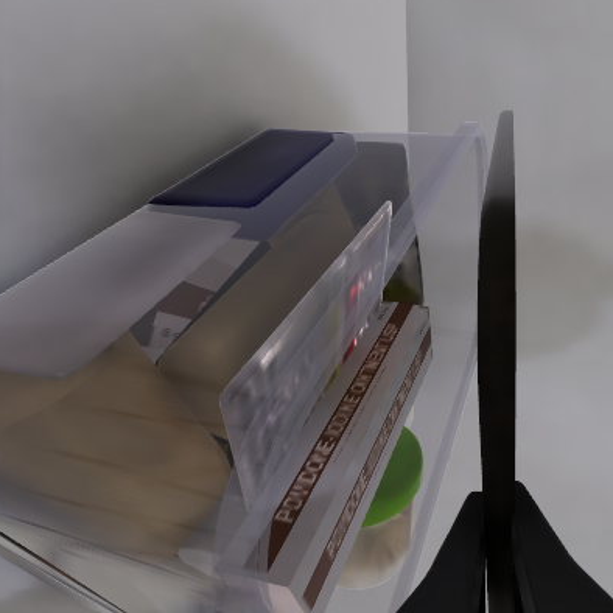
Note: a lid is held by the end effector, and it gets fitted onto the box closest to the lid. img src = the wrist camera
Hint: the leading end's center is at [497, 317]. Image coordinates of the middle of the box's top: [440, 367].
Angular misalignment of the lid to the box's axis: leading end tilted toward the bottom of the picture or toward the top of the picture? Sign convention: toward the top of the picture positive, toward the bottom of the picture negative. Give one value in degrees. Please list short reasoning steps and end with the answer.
Leading end at [497, 317]
10 mm back along its center line: [523, 317]
If it were straight, that would be at [523, 321]
The difference has a component of 3.7 px toward the top of the picture
At about 2.64 px/mm, that's 3.7 / 2.64 = 1.4 mm
Its rear end leans asin(1.4 / 10) = 8° that way, so its leading end points toward the bottom of the picture
Final answer: -8
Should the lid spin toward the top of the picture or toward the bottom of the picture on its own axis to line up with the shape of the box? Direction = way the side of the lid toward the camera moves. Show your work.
Across its leading end, its midline runs from [493, 137] to [499, 441]
Matched to the box, that would run from [492, 148] to [499, 420]
So it's rolled about 11° toward the top of the picture
Final answer: Down
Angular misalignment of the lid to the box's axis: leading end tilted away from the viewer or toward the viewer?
Toward
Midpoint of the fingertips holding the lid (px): [495, 508]
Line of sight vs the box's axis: 77°
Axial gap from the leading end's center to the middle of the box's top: 16.3 mm
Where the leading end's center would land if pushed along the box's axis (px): [455, 311]
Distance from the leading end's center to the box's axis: 23.8 mm
